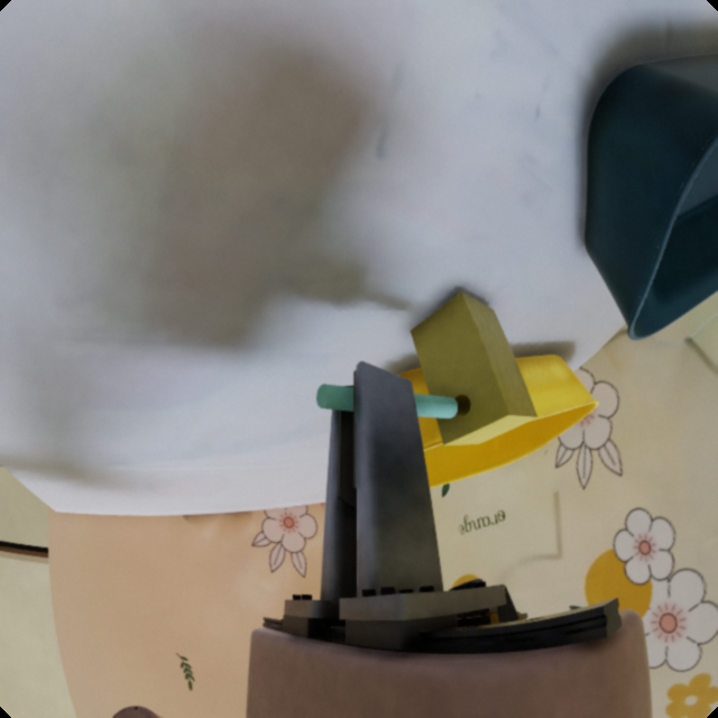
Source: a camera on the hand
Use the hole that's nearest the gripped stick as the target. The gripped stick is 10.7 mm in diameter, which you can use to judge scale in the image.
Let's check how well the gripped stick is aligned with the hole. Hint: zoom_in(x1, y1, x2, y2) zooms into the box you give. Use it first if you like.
zoom_in(390, 330, 510, 450)
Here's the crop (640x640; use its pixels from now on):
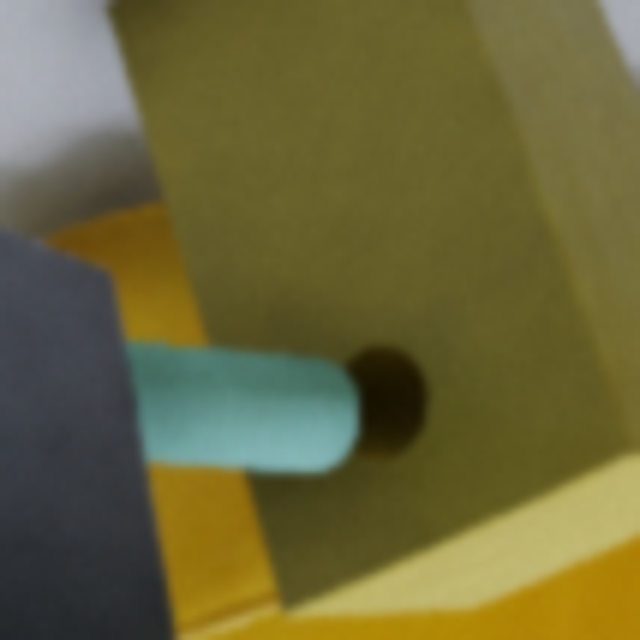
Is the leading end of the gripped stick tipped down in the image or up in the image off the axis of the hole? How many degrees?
1° up
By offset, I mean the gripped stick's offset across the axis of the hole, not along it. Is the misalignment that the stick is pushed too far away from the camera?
Yes
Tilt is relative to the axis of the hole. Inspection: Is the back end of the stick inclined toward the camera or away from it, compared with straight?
The back end is inclined 4° away from the camera.
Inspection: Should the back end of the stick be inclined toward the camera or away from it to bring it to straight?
The back end should be inclined 4° toward the camera.
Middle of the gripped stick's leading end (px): (317, 415)
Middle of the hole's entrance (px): (378, 403)
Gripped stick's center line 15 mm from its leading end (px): (210, 407)
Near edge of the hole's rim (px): (427, 407)
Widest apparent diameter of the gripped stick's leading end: 114 px
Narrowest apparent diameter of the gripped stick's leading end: 86 px
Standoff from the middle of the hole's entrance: 7.1 mm
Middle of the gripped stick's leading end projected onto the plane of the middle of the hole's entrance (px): (360, 420)
